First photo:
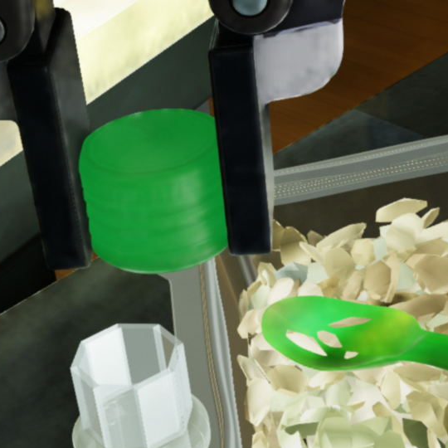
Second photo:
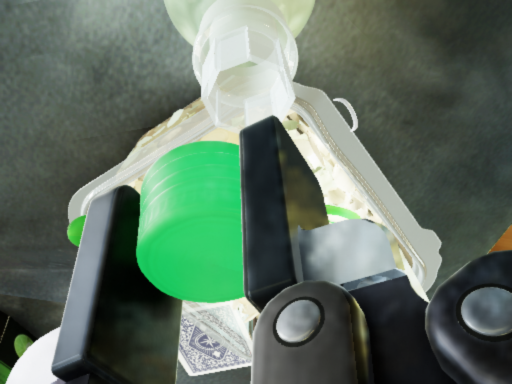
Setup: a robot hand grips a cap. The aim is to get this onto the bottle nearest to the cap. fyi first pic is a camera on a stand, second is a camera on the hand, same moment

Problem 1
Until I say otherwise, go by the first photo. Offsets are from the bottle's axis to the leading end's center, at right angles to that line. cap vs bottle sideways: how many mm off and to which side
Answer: 10 mm, right
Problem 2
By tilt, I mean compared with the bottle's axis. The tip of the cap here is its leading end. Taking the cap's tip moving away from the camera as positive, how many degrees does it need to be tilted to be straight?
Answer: 3°
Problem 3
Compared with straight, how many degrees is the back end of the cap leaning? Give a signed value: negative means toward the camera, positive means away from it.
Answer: +3°
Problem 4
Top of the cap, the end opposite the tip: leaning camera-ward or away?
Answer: Away
